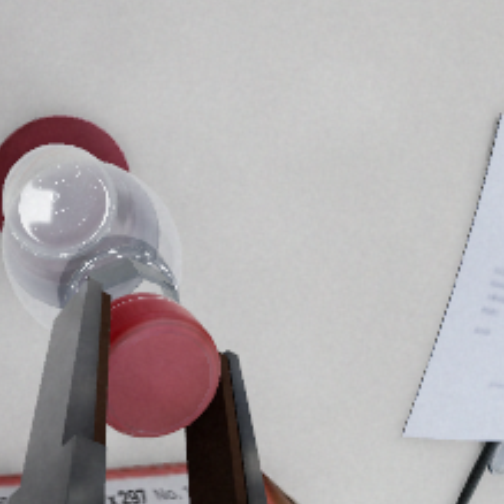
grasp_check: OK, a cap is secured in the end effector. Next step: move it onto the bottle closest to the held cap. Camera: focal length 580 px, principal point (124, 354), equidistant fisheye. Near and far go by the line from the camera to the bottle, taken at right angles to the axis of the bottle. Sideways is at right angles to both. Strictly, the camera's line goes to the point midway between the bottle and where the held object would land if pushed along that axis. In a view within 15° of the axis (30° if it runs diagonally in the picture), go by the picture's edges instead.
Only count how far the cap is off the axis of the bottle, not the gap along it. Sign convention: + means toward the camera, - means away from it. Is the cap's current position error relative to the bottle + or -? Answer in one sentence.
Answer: The error is -.

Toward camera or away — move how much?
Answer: 6.0 mm toward the camera.

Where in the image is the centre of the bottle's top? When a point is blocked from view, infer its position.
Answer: (135, 323)

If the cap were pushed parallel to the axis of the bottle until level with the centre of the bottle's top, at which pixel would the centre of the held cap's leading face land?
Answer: (135, 347)

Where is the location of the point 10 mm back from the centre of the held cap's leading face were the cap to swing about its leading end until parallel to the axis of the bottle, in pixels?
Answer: (147, 368)

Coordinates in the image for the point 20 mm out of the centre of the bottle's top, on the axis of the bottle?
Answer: (154, 355)

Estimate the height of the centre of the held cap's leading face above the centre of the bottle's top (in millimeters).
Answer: 2.9 mm

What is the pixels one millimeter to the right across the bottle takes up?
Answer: 4.0

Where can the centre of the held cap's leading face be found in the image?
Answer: (138, 352)

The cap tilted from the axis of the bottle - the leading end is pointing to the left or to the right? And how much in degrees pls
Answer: Left, 2.4 degrees

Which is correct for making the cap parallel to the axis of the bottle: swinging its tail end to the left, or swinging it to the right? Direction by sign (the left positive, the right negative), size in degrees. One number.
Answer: 2.4
